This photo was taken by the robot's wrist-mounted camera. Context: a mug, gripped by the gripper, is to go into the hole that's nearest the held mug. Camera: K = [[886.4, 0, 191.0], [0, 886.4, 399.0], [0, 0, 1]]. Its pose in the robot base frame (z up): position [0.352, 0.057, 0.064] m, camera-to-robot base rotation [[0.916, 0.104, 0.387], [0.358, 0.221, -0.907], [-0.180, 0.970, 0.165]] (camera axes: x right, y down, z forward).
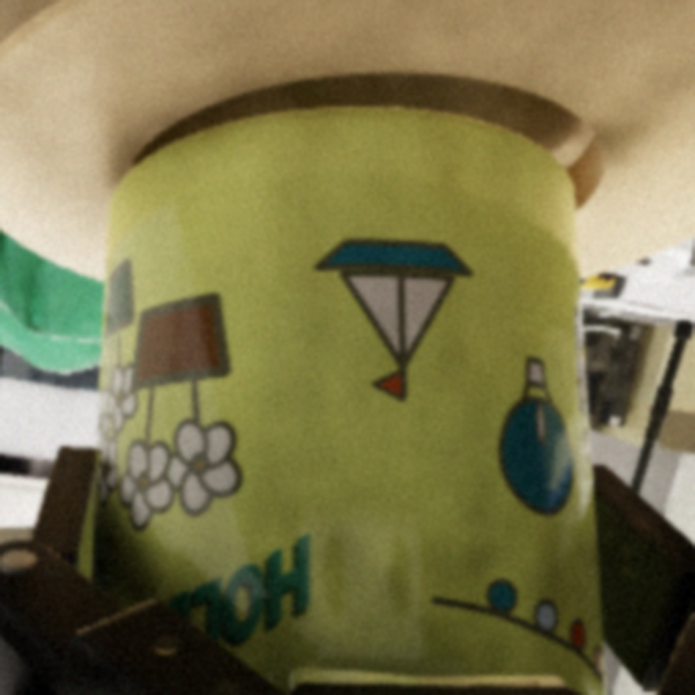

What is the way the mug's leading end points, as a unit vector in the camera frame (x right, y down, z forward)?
[0.02, -0.98, 0.19]

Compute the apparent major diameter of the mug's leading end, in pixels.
462 px

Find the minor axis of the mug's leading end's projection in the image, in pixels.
182 px

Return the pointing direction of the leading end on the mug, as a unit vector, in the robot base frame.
[-0.01, -0.38, -0.93]

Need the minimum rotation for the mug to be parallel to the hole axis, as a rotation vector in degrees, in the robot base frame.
[-1, 0, 0]

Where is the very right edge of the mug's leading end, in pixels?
(565, 204)

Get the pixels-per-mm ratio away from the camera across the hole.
2.2

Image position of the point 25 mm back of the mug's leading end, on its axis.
(332, 343)

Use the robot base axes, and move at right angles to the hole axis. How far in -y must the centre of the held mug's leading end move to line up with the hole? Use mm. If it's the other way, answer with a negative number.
-2.4

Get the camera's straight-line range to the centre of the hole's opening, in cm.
17.4 cm

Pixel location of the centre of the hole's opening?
(353, 200)

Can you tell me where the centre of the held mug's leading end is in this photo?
(331, 214)

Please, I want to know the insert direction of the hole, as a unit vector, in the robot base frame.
[0.00, -0.39, -0.92]

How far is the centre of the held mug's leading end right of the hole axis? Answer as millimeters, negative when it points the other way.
-4.1

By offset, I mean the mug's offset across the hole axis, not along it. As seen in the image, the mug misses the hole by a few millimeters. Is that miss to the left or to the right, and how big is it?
To the left, 4.1 mm

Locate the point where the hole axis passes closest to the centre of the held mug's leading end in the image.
(353, 212)

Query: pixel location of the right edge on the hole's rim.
(596, 189)
